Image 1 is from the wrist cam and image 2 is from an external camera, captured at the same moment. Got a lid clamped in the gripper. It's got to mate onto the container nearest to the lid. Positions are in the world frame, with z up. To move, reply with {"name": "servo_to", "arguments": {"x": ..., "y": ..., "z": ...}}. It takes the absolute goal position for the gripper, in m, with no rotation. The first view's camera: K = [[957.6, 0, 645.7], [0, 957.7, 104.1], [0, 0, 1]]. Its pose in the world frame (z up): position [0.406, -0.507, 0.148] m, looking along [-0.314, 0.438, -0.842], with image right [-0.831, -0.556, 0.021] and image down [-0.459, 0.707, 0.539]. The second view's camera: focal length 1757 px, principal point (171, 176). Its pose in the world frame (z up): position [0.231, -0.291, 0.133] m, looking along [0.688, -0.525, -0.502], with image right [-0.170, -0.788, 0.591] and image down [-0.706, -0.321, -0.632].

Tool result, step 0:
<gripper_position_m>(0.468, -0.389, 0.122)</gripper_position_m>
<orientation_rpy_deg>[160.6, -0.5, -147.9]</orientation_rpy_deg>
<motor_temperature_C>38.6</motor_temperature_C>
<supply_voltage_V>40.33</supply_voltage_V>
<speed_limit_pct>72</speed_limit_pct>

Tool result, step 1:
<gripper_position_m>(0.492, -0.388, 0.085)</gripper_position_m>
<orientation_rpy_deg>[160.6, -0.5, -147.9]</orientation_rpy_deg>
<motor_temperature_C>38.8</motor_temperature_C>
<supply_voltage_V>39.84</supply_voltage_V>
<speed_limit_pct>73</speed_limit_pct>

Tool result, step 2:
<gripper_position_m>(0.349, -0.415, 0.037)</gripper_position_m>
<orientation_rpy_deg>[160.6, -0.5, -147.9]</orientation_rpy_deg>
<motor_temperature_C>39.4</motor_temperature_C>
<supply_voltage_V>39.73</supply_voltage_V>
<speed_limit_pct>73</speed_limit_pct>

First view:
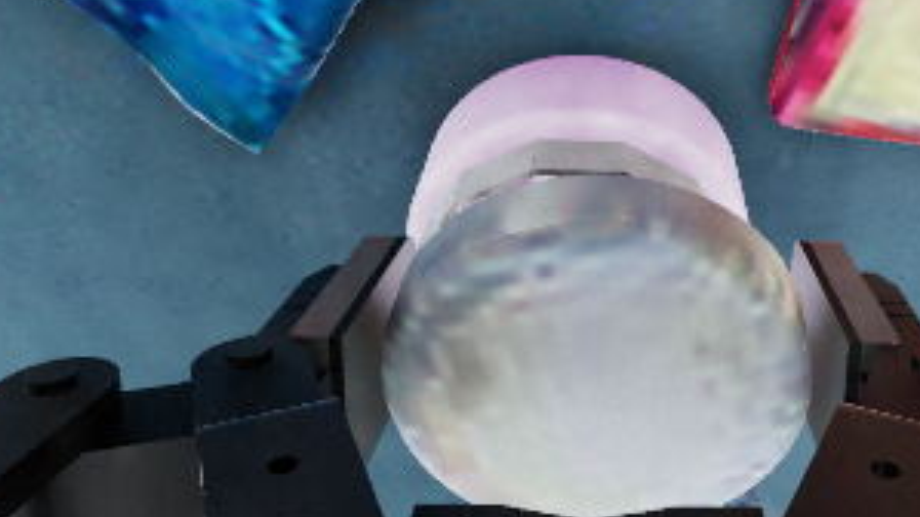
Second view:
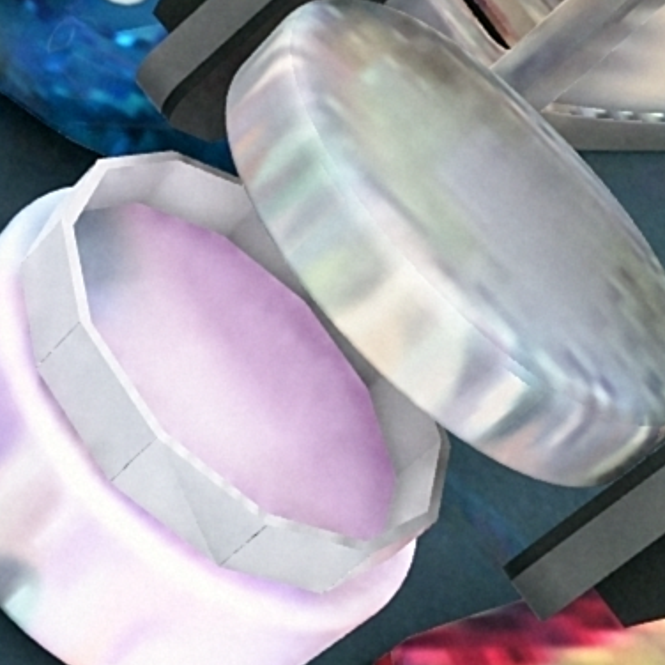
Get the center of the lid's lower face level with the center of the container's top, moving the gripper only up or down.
{"name": "servo_to", "arguments": {"x": 0.349, "y": -0.415, "z": 0.018}}

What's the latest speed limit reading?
73%

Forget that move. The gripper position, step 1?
(0.492, -0.388, 0.085)
